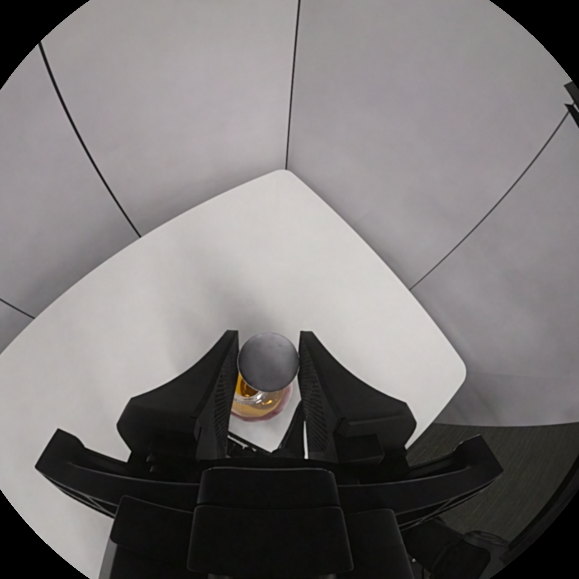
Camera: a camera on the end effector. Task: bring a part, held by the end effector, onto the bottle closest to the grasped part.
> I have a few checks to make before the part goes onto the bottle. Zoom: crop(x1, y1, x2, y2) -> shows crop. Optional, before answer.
crop(200, 280, 350, 430)
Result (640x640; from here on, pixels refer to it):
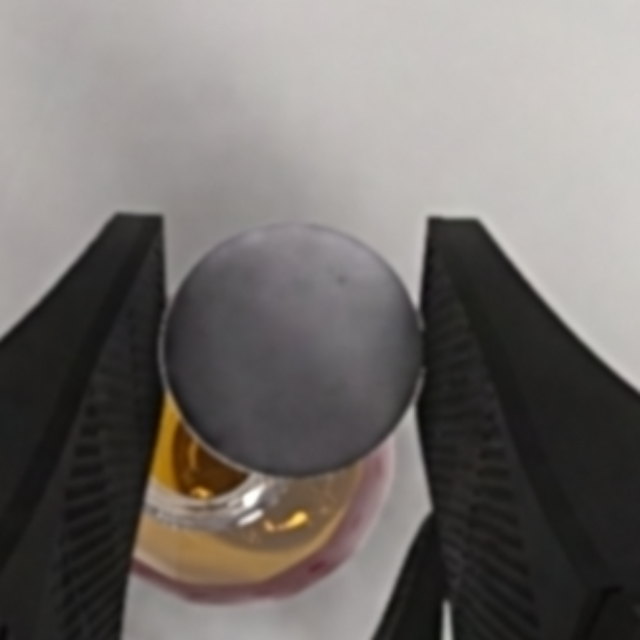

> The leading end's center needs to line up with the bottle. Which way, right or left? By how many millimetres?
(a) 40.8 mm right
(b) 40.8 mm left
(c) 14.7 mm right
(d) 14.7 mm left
d

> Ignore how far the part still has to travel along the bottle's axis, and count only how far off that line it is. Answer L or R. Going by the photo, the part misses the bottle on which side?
R

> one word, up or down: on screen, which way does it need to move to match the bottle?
down
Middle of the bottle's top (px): (188, 424)
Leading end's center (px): (294, 359)
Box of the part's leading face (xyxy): [174, 242, 416, 479]
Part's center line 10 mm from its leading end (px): (292, 349)
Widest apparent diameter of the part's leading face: 242 px
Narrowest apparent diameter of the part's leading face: 235 px
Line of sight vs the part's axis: 7 degrees
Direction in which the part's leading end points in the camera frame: [-0.05, 0.41, 0.91]

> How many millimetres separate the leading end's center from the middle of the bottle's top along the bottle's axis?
Hard to tell when looking along the axis: roughly 3 to 18 mm. A look from the side would settle it.
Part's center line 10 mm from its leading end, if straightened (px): (293, 349)
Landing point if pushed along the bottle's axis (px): (297, 371)
